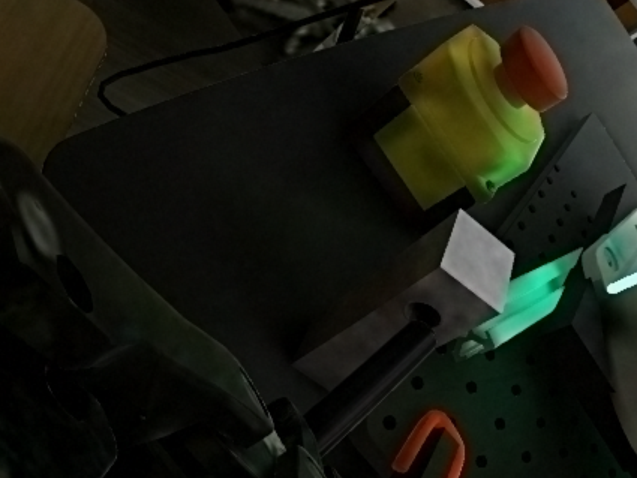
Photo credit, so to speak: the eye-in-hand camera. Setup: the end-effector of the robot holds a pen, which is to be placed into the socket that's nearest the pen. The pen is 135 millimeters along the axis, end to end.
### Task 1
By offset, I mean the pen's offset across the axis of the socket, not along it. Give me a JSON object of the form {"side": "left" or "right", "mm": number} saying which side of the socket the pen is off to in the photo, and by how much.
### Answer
{"side": "right", "mm": 2.3}

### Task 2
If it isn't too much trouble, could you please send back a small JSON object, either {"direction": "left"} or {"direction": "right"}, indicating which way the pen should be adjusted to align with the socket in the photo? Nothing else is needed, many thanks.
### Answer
{"direction": "left"}

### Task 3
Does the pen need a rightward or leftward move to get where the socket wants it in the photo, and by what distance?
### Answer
Leftward, 2.3 mm

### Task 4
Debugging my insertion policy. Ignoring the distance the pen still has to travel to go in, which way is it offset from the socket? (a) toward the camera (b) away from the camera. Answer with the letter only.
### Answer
b

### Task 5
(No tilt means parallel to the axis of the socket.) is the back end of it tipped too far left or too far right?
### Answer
left

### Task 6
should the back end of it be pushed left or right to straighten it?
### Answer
right

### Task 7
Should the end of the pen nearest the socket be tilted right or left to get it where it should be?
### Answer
left

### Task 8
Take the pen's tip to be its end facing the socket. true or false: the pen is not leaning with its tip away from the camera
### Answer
false
